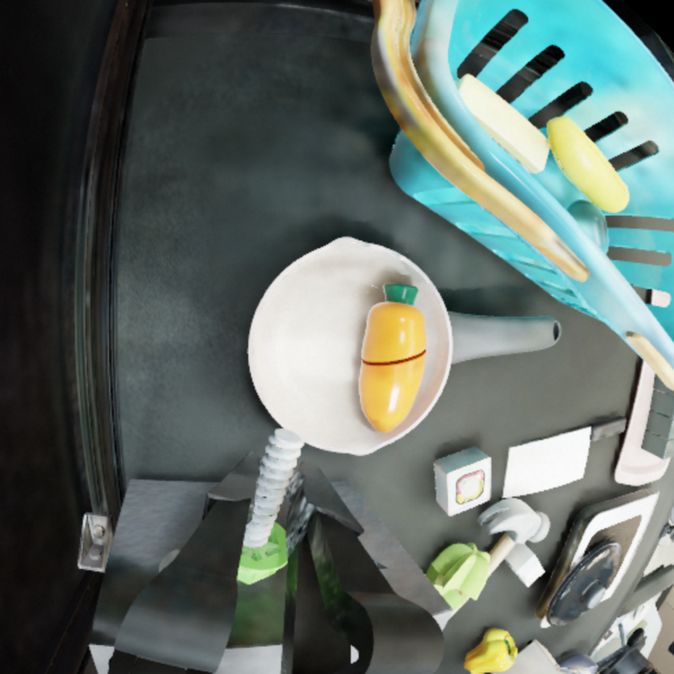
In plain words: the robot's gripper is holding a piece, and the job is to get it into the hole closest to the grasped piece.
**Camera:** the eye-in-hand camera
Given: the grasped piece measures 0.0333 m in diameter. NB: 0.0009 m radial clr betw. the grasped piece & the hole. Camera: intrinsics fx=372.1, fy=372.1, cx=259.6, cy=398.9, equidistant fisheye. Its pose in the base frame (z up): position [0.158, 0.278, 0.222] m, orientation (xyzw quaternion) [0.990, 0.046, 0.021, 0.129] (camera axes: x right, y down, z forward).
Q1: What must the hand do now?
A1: Tilt the piece's back end 9.2 degrees left and 6.9 degrees to the far side, pivoting on its leading end. Move the piece 18.5 mm left and 4.8 mm to the far side. Then guide it straight in.
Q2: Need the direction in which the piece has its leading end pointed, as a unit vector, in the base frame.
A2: [-0.16, -0.98, -0.12]
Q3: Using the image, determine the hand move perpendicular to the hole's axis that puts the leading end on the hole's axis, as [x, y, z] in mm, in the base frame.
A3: [-18.6, 0.0, -4.4]
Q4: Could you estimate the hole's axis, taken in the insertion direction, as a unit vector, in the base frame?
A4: [0.00, -1.00, 0.00]
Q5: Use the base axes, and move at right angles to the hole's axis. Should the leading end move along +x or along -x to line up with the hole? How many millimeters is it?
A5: 18.6 mm -x
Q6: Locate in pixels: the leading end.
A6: (244, 560)
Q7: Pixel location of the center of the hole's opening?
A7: (199, 569)
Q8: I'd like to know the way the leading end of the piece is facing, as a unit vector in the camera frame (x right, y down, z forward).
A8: [-0.26, 0.90, 0.35]
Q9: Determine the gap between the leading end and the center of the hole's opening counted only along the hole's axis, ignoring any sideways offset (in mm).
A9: 11.3
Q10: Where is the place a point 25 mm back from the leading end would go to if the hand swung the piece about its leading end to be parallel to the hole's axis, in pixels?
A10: (249, 509)
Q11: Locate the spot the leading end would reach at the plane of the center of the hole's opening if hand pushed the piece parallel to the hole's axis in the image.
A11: (242, 579)
